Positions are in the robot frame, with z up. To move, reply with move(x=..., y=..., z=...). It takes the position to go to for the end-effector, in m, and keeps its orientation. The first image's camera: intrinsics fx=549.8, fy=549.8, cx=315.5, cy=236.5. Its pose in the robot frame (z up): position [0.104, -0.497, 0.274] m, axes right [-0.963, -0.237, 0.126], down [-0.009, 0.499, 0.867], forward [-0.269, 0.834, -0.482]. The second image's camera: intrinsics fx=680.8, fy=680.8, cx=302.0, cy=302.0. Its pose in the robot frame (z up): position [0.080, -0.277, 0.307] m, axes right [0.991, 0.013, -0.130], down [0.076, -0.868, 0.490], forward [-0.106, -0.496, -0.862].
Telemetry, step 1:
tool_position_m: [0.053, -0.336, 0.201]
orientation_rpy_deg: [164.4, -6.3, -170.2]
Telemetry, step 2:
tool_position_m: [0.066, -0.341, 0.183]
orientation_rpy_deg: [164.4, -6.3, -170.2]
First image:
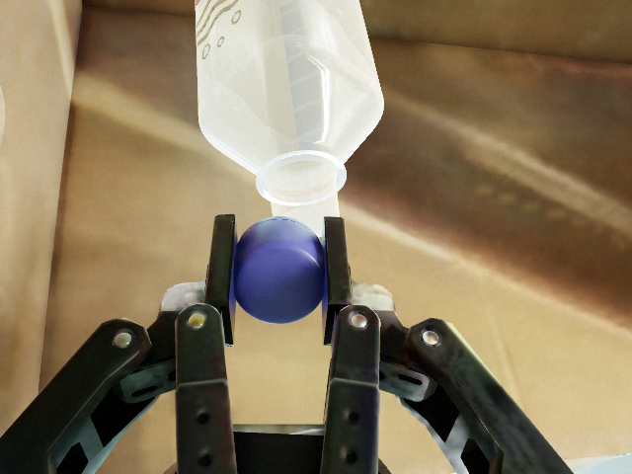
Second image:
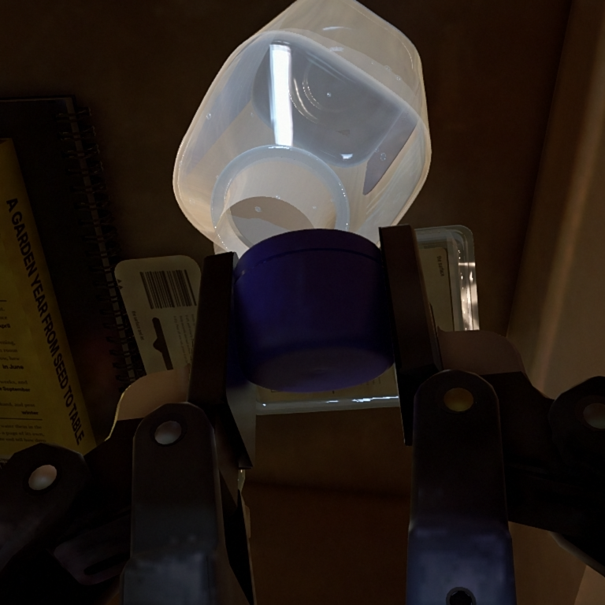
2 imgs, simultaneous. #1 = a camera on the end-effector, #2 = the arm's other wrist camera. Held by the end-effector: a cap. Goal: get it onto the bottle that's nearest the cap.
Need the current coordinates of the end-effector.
[0.066, -0.341, 0.183]
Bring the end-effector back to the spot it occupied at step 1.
move(x=0.053, y=-0.336, z=0.201)
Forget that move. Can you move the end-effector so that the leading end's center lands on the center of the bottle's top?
move(x=0.055, y=-0.343, z=0.172)
